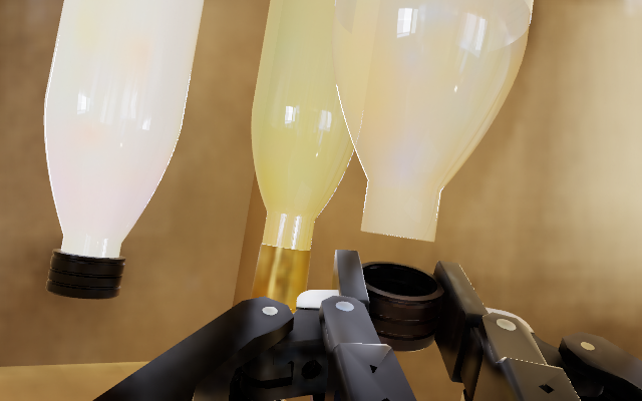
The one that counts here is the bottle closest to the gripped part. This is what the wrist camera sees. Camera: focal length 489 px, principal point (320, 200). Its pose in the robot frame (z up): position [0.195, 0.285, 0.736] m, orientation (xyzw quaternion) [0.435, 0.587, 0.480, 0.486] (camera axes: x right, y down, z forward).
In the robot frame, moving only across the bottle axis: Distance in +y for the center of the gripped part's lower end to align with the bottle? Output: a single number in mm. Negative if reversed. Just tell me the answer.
-0.2
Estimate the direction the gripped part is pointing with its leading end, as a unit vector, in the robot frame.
[-0.31, -0.07, -0.95]
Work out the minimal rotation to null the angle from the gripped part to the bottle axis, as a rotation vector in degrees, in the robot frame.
[4, -18, 0]
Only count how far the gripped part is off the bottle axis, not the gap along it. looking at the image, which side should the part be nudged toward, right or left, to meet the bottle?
left
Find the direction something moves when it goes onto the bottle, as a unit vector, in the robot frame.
[0.00, 0.00, -1.00]
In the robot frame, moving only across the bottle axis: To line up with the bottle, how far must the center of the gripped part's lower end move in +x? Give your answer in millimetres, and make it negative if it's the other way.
7.4
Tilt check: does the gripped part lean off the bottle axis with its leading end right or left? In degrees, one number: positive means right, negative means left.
1
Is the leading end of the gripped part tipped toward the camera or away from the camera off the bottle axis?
Toward
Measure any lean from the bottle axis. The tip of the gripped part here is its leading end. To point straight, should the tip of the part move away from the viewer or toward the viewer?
away
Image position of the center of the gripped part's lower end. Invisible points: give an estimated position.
(398, 278)
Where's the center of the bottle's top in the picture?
(397, 236)
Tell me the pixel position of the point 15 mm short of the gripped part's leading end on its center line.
(391, 320)
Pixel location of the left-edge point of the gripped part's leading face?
(353, 270)
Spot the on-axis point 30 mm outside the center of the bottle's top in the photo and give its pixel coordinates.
(384, 324)
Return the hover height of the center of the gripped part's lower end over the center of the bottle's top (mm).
13.6 mm
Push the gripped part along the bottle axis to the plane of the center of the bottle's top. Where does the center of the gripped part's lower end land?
(404, 237)
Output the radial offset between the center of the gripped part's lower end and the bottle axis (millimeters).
7.4 mm
